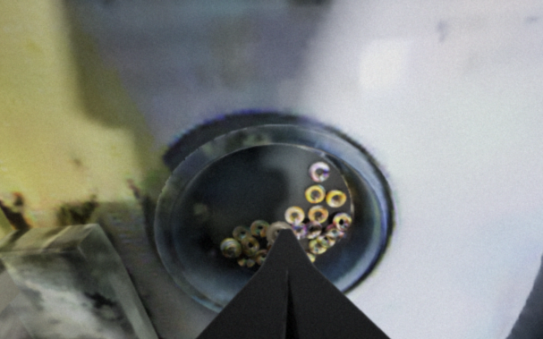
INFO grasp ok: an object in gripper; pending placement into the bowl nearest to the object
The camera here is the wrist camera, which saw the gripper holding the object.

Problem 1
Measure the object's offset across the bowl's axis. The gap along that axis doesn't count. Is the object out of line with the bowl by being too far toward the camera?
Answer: Yes
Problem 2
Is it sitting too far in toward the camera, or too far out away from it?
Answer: Too far in toward the camera
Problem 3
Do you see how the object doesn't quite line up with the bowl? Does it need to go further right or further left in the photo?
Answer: It needs to go further left.
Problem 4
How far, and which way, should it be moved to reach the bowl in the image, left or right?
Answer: 0.9 mm left
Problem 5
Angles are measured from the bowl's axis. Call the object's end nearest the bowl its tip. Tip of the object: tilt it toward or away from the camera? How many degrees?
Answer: Toward, 8°
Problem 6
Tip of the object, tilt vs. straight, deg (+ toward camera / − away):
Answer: -8°
